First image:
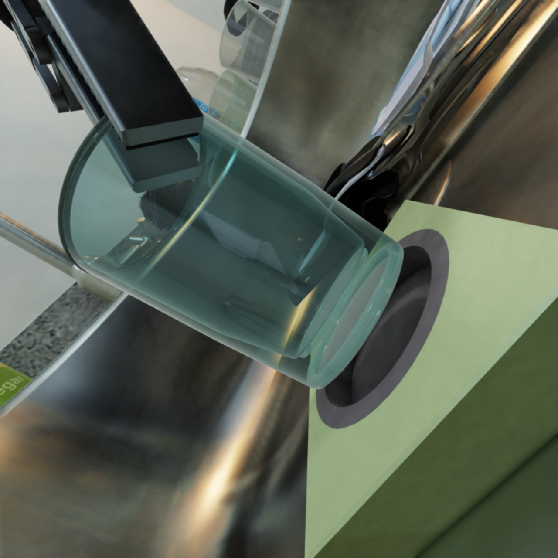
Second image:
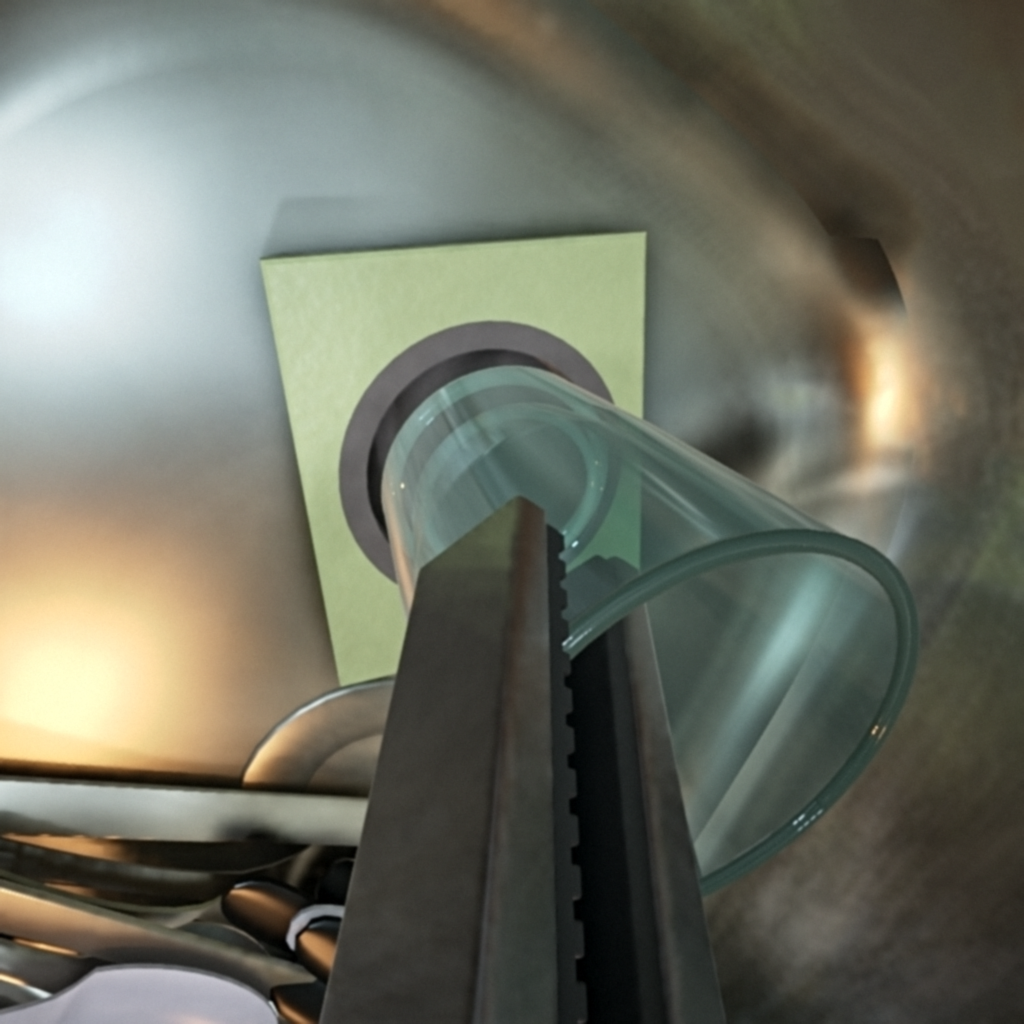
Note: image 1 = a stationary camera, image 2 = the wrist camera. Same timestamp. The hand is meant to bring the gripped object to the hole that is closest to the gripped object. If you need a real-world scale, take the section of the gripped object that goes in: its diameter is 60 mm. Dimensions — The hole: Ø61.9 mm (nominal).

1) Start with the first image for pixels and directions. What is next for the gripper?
Swing the gripped object's back end 7° towards the camera, pivoting on its leading end. Then guide it straight in.
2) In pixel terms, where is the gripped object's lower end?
[357, 317]
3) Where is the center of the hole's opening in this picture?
[369, 322]
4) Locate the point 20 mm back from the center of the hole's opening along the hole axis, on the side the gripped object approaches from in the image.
[320, 295]
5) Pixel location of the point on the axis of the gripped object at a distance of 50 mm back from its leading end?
[238, 247]
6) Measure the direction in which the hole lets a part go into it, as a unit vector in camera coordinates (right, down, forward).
[0.88, 0.48, 0.05]
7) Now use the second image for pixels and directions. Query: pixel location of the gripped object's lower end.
[497, 477]
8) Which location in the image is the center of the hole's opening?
[489, 472]
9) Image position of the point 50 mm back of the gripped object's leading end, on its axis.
[582, 591]
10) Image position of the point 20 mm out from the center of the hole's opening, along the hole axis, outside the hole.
[516, 499]
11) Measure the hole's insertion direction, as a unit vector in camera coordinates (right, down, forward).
[-0.33, -0.35, 0.88]
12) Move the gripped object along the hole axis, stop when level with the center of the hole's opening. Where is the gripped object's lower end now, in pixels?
[491, 472]
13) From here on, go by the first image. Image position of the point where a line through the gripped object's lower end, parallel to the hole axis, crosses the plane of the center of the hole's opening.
[368, 323]
